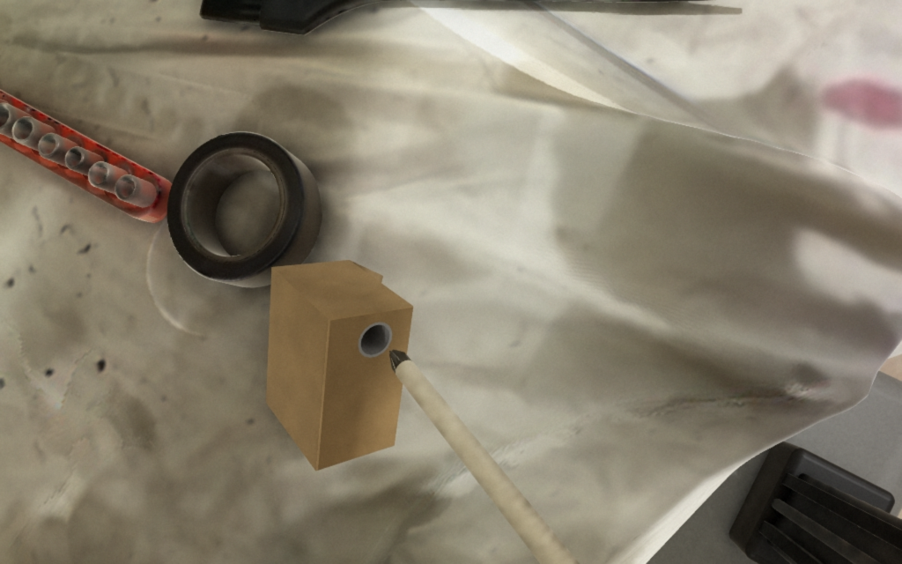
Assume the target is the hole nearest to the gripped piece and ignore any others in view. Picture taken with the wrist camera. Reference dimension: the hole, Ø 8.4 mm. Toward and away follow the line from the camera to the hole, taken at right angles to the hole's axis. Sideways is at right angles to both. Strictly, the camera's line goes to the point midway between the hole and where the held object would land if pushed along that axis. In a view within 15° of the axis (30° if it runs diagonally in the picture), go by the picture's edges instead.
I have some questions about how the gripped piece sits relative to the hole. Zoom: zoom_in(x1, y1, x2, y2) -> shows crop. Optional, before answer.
zoom_in(290, 210, 510, 430)
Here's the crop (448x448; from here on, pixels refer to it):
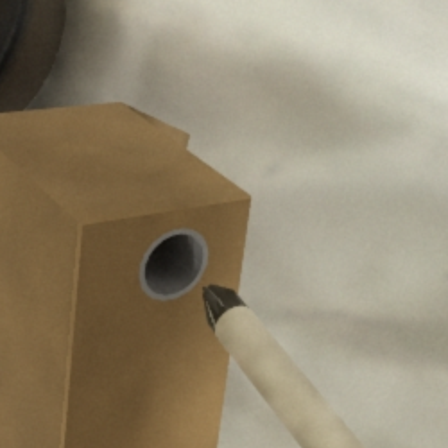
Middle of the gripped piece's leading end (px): [206, 289]
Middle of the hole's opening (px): [174, 264]
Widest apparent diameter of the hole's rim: 68 px
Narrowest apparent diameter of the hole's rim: 50 px
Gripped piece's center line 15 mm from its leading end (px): [269, 367]
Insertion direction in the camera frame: [-0.60, -0.37, 0.71]
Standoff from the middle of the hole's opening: 13.2 mm
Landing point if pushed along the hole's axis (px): [149, 240]
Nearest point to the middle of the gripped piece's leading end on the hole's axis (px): [231, 314]
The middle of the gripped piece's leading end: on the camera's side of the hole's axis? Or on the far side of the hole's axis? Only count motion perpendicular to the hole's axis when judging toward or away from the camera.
Camera's side
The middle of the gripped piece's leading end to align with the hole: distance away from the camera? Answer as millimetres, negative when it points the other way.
+5.6
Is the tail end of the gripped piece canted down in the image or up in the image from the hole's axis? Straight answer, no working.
Down
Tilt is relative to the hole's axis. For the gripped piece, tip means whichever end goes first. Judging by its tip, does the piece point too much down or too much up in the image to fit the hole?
up
